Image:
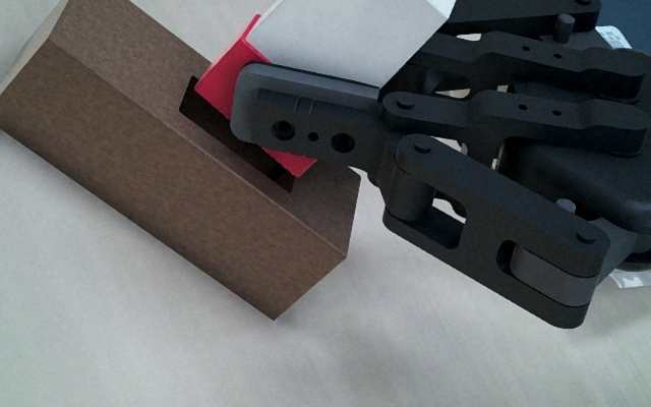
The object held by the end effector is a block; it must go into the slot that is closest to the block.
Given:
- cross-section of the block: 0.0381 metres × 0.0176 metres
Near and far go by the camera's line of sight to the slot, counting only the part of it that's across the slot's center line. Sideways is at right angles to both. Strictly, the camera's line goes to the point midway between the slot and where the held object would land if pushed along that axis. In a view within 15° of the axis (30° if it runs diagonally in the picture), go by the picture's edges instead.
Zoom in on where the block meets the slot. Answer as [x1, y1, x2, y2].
[140, 0, 440, 300]
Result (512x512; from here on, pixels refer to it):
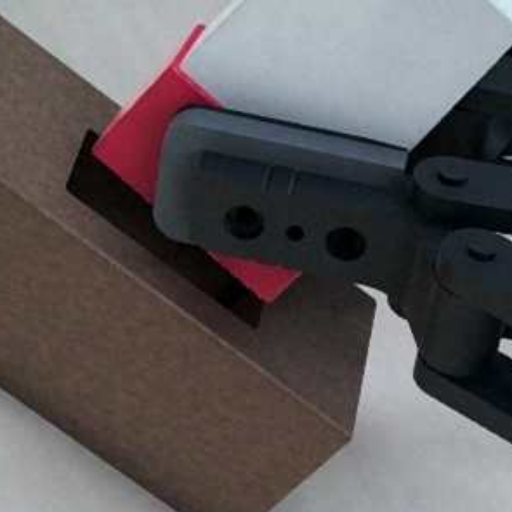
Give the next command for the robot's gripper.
Twist the block 8 degrees anticlockwise, as seen from its rear end. Then slide it straight in.
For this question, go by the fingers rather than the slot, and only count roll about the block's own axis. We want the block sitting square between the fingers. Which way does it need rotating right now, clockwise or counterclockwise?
It needs rotating counterclockwise, by 8°.
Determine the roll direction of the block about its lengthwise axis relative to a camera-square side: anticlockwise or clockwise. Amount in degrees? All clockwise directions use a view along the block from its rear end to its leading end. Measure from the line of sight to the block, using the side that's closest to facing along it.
anticlockwise, 7 degrees
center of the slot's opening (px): (172, 228)
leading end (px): (194, 204)
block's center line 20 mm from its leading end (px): (269, 128)
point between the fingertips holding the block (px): (222, 136)
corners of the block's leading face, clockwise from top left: (122, 105), (294, 254), (268, 305), (89, 152)
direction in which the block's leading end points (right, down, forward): [-0.62, 0.58, 0.53]
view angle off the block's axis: 58 degrees
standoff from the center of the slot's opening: 6.3 mm
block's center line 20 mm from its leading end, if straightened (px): (270, 129)
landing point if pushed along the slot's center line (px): (171, 227)
